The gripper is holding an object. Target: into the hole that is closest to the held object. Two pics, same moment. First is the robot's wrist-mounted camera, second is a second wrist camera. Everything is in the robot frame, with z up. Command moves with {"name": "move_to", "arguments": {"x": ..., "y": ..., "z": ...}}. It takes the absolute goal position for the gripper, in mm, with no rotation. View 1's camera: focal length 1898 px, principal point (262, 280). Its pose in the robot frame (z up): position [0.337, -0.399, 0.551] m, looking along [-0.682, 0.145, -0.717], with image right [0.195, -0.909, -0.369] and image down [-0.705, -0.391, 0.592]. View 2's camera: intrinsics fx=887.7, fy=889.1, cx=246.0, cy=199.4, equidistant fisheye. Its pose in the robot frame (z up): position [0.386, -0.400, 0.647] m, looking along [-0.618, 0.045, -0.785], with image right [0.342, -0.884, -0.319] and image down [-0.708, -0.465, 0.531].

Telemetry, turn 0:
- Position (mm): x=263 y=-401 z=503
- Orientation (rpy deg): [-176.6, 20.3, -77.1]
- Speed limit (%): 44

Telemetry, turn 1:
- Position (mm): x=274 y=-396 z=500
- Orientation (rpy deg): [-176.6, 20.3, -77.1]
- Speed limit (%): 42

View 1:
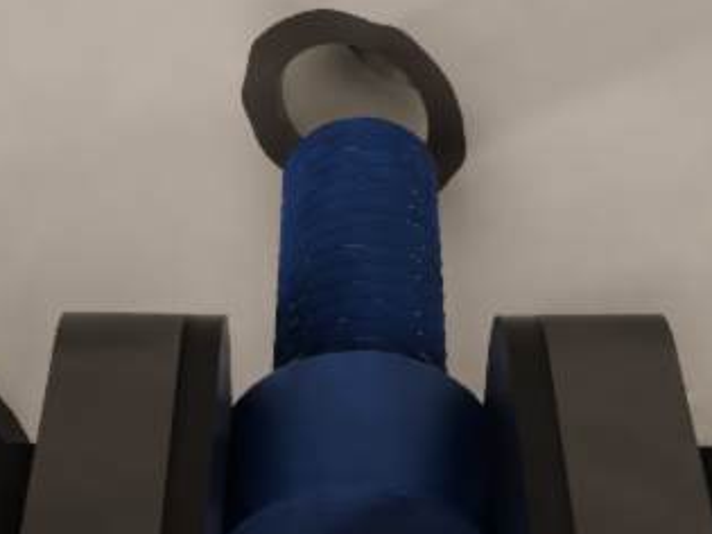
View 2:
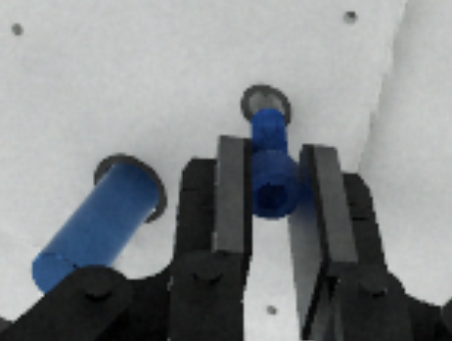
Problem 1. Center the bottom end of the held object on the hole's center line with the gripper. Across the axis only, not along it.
{"name": "move_to", "arguments": {"x": 274, "y": -394, "z": 500}}
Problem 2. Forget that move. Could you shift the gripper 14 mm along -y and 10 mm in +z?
{"name": "move_to", "arguments": {"x": 274, "y": -410, "z": 510}}
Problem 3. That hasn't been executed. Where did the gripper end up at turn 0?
x=263 y=-401 z=503
